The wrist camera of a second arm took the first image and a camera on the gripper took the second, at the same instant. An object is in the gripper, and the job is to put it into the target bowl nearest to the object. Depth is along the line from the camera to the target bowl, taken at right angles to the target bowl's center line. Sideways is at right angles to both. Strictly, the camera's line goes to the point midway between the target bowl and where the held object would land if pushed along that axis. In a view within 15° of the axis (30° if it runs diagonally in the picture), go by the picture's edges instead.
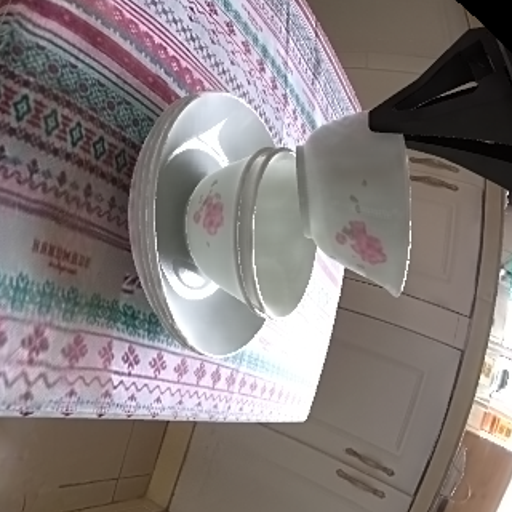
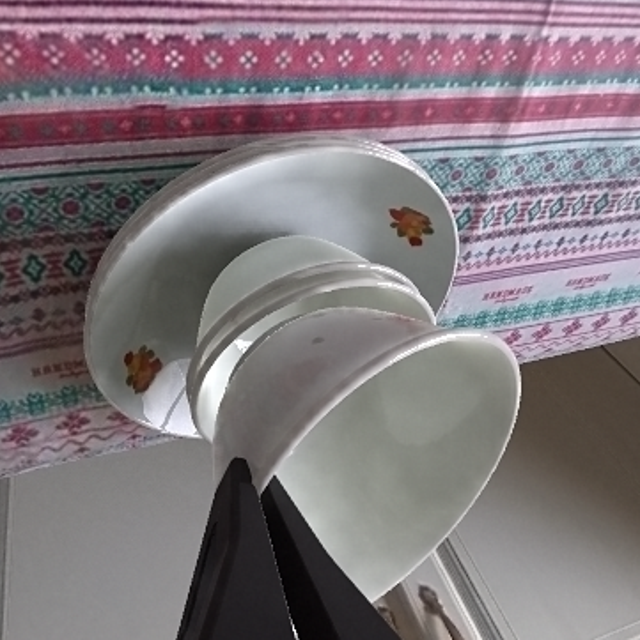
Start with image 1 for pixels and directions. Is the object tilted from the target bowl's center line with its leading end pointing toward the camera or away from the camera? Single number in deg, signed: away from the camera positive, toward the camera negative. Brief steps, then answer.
If it were straight, the object would be seen about 70° from end-on
It's seen about 85° from end-on
Its rear end leans 85 - 70 = 15° away from the camera, so its leading end points toward the camera
Final answer: -15
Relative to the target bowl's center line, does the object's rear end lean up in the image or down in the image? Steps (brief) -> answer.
Leading end at (302, 191)
50 mm back along its center line: (390, 198)
If it were straight, that would be at (389, 203)
The difference has a component of 6.9 px up in the image
At about 1.82 px/mm, that's 6.9 / 1.82 = 3.8 mm
Its rear end leans asin(3.8 / 50) = 4° that way, so its leading end points down in the image
Final answer: up
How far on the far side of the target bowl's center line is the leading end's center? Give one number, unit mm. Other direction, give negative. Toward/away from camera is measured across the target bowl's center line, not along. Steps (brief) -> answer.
Image 1: leading end at (302, 191), target bowl at (290, 236)
Image 2: leading end at (290, 376), target bowl at (320, 380)
Let g be the gap along the axis, d the offset away from image 1's camera, and s the offset downward in image 1
s ≈ -27.9 mm
In image 1 it looks 6.2 mm out along the axis: 0.93 g + 0.37 d + 0.02 s = 6.2
In image 2 it looks -9.4 mm across the axis (right is positive): 1.0 d - 0.03 s = -9.4
Solving: g = 11.3 mm, d = -10.2 mm
Final answer: -10.2
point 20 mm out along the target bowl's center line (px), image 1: (321, 241)
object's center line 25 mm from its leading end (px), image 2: (331, 423)
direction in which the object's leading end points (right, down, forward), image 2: [-0.49, -0.39, 0.78]
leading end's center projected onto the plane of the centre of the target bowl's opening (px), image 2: (280, 353)
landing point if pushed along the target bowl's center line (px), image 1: (284, 189)
